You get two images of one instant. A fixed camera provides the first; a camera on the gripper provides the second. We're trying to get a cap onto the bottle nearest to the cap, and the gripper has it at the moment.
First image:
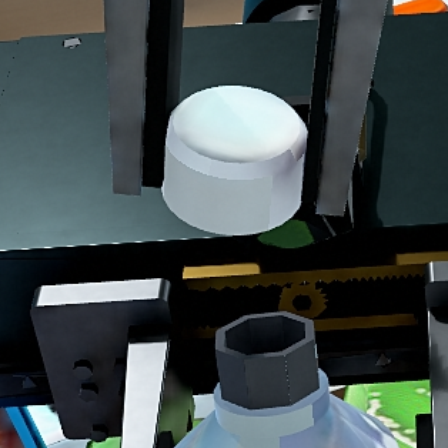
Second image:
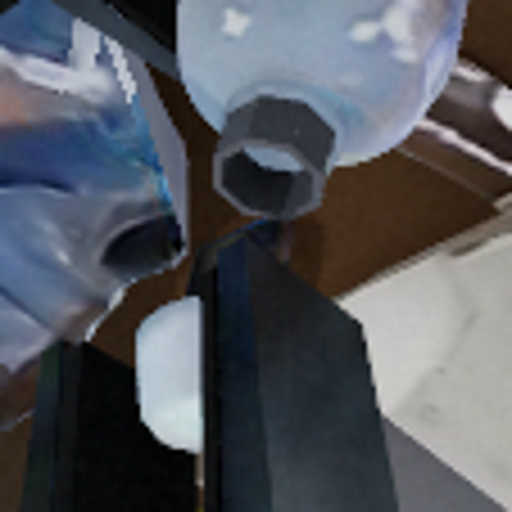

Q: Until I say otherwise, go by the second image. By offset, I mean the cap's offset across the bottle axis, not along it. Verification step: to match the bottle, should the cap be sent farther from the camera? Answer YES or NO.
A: NO
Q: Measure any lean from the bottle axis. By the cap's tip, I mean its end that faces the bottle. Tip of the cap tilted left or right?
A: Left
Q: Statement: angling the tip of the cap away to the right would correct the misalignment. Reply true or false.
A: true
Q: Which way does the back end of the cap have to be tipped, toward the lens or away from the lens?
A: Toward the lens
